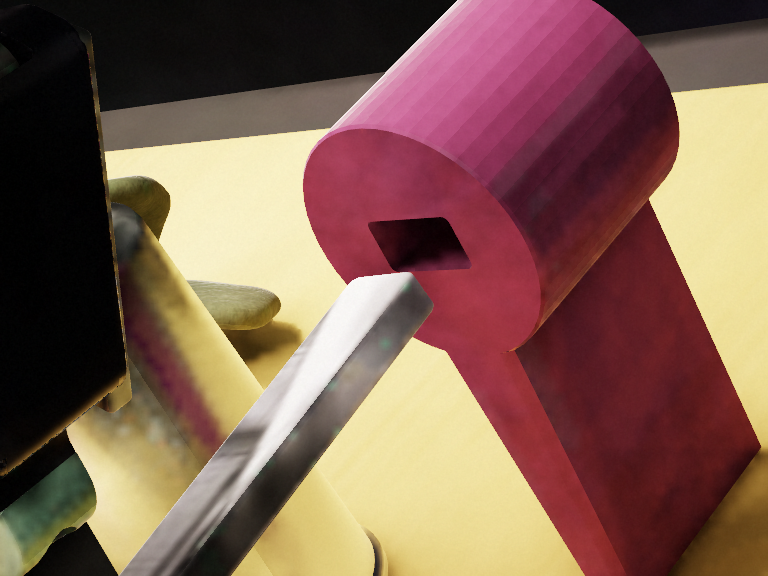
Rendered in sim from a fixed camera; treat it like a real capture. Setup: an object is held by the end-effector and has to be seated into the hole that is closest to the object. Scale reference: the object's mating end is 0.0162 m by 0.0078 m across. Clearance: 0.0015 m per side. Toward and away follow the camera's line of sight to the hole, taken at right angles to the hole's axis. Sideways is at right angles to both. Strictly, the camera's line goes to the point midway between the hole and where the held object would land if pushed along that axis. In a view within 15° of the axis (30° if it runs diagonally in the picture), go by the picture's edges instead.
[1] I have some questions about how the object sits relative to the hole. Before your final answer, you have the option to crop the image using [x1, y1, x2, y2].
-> [150, 100, 530, 480]
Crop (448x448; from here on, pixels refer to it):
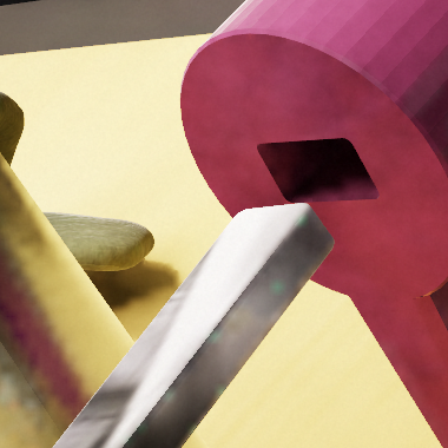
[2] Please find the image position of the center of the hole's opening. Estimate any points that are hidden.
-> (317, 171)
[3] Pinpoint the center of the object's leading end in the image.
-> (290, 222)
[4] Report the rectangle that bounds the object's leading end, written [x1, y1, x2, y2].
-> [239, 194, 342, 248]
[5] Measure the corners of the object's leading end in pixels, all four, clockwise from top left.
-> (239, 207), (312, 194), (342, 236), (268, 248)
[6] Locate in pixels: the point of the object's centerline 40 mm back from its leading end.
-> (139, 416)
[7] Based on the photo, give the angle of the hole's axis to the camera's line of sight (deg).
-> 54 deg
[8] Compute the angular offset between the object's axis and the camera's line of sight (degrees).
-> 56 deg
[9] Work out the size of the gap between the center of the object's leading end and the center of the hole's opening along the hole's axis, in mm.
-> 10.1 mm
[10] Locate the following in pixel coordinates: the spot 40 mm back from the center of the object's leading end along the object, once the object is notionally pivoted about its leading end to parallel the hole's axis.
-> (125, 403)
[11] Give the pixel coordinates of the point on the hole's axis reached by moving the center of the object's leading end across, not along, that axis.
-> (278, 214)
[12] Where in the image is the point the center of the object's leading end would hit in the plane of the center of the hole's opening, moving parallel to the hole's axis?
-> (329, 179)
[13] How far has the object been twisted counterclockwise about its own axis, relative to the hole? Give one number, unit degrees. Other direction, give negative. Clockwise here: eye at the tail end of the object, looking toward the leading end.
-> +5
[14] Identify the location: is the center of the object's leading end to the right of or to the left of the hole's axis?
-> right
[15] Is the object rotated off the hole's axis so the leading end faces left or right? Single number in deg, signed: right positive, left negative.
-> -4
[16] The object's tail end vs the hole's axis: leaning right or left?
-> right
